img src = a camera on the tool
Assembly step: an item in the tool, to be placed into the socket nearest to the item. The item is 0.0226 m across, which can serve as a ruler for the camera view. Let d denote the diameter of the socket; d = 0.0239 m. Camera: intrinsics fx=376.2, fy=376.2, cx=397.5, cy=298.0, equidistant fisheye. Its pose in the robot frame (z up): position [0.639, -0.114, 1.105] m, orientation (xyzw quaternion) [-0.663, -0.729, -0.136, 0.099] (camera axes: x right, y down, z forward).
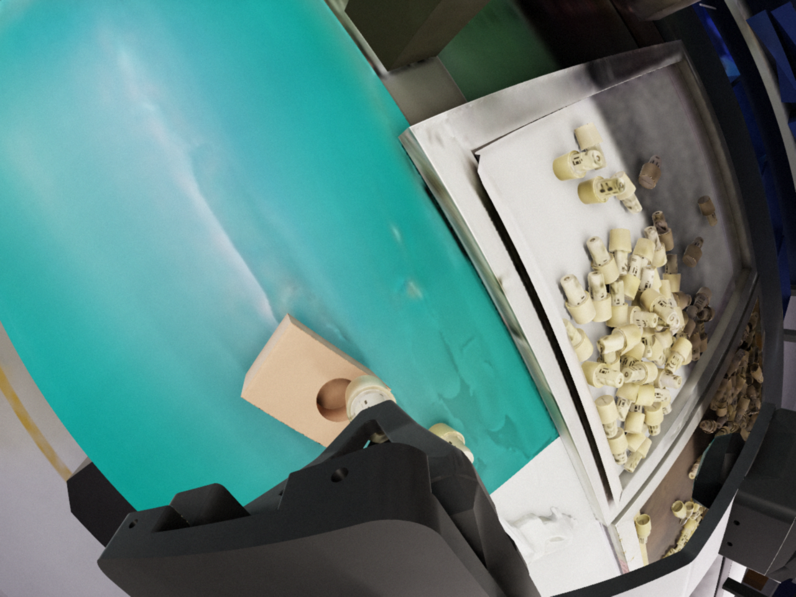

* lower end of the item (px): [365, 394]
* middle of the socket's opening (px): [339, 400]
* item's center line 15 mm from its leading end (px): [370, 405]
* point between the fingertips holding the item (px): [384, 418]
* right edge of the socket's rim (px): [362, 398]
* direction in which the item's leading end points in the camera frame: [-0.23, -0.11, 0.97]
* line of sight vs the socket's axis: 22°
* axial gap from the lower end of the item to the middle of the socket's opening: 10.5 mm
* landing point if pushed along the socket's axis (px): [360, 388]

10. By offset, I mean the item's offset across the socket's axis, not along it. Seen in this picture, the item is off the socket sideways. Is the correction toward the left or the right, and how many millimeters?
Toward the left, 11.2 mm

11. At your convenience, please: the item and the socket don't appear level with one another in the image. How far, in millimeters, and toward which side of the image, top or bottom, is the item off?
Toward the top, 5.8 mm

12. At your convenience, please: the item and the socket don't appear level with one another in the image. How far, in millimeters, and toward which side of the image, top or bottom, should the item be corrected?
Toward the bottom, 5.8 mm

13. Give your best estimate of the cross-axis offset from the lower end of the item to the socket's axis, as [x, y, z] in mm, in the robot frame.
[7.0, -10.5, 0.0]

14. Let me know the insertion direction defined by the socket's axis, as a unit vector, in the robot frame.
[0.00, 0.00, -1.00]

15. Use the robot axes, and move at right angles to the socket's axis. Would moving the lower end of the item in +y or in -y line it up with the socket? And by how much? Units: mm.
-y, 10.5 mm

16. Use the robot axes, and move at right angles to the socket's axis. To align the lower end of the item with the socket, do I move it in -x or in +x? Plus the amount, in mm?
+x, 7.0 mm
